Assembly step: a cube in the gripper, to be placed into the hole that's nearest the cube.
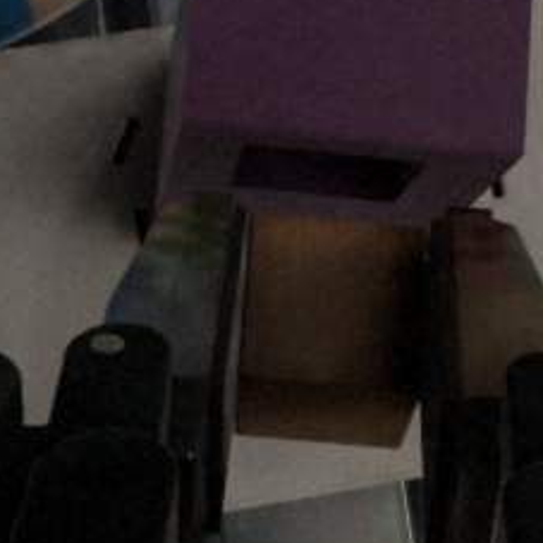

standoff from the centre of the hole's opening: 10.4 mm

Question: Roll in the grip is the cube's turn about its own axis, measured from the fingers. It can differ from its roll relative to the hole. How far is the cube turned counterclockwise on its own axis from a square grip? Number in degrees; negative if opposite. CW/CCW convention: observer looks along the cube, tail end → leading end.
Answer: -2

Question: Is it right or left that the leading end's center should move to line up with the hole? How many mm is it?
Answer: left, 1.9 mm
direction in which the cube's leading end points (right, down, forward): [0.09, -0.90, 0.43]
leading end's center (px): (332, 255)
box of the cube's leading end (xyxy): [245, 211, 428, 296]
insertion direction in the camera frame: [0.09, -0.97, 0.21]

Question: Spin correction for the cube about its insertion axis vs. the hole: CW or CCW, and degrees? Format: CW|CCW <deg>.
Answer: CW 5

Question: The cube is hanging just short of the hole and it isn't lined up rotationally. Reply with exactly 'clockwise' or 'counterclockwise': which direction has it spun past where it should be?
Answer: counterclockwise

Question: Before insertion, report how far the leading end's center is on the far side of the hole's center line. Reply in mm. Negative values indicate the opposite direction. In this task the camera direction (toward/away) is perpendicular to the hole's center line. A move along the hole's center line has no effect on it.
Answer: -3.6

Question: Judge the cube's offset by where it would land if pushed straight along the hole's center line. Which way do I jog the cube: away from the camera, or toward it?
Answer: away
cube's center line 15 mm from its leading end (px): (325, 377)
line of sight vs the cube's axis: 65°

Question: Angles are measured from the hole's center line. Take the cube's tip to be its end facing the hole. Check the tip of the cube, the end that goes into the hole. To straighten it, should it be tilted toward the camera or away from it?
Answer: Toward the camera
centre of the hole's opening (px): (322, 174)
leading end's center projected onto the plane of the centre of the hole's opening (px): (339, 168)
